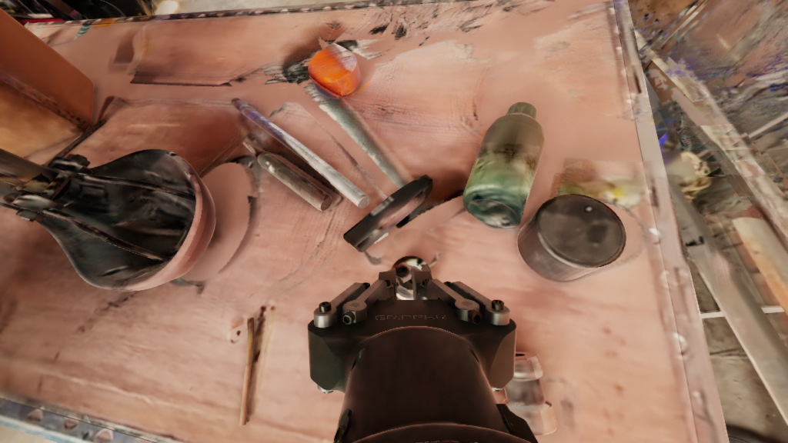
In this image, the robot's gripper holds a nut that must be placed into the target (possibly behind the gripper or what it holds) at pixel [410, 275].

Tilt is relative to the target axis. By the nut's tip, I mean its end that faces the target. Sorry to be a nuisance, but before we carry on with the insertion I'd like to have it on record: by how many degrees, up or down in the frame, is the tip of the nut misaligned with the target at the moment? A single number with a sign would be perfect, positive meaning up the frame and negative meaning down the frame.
-15°

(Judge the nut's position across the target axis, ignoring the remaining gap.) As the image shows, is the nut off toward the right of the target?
No
